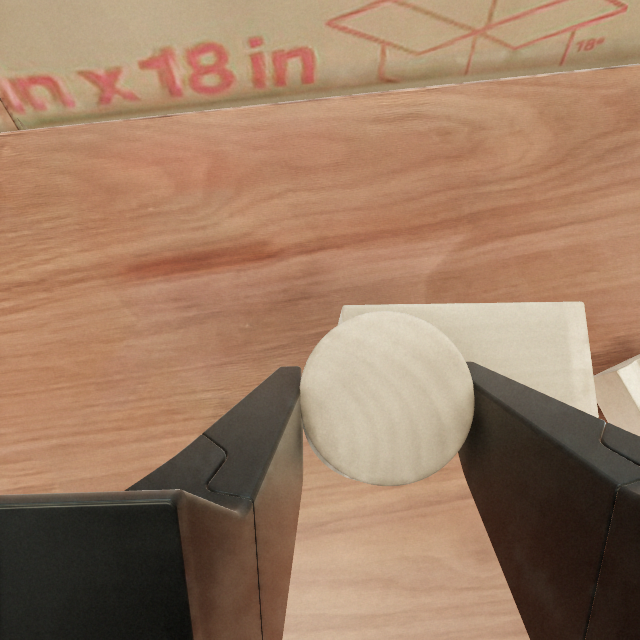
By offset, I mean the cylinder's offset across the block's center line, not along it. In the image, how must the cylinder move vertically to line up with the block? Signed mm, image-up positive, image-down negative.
+13.2 mm

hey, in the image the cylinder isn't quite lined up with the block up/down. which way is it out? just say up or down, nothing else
down

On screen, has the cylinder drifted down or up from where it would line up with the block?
Down

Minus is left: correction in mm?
26.2 mm
